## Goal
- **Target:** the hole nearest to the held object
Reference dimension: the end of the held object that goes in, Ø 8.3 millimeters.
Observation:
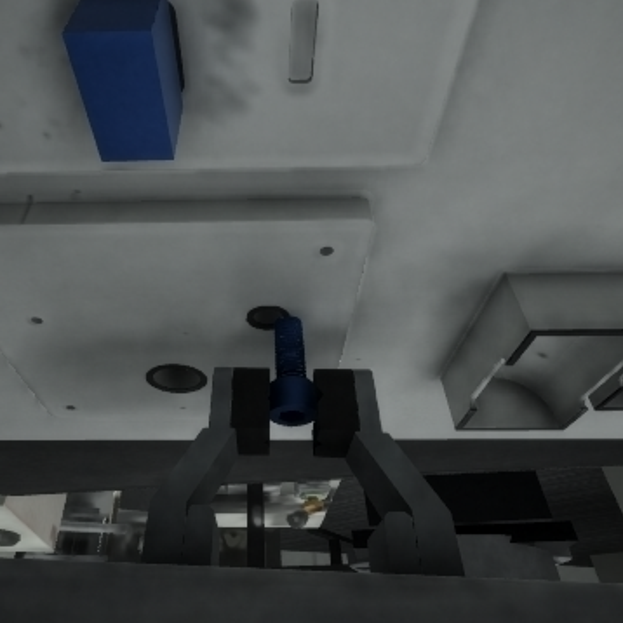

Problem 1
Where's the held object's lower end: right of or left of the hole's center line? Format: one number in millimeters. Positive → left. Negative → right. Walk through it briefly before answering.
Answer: Leading end at [287, 322], hole at [268, 318]
Gap along the axis ≈ 0.7 mm
Pushed straight in, it lands at [287, 320]
Its miss has a component of 19.3 px right
Scale that way ≈ 3.42 px/mm
Offset = 19.3 / 3.42 = 5.6 mm
=> -5.6
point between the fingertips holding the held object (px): [290, 374]
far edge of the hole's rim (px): [268, 326]
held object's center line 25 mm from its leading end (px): [291, 402]
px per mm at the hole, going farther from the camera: 1.9
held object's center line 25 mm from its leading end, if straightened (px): [293, 403]
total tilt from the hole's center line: 1 degree
